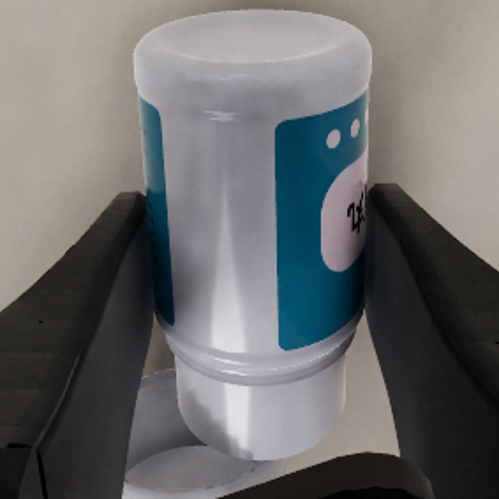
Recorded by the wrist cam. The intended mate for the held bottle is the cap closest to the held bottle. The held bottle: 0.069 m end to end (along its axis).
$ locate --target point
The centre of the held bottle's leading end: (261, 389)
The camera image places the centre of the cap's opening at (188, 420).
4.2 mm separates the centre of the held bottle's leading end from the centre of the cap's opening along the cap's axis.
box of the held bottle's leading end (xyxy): [178, 332, 345, 460]
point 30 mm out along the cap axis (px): (183, 262)
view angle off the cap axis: 56°
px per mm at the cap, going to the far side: 3.5
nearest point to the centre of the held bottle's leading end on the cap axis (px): (187, 399)
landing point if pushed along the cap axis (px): (261, 410)
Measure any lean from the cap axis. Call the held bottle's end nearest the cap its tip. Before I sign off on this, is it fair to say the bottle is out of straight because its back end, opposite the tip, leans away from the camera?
No
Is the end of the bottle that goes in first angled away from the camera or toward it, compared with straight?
away
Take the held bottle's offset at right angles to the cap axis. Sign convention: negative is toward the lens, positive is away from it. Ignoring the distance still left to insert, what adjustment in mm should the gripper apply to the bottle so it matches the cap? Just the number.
-2.0
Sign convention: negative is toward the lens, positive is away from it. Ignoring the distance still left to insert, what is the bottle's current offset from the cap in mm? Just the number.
2.0
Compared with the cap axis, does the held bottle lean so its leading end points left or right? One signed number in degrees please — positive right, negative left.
1
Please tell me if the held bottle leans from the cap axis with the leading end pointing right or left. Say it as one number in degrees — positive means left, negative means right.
-1
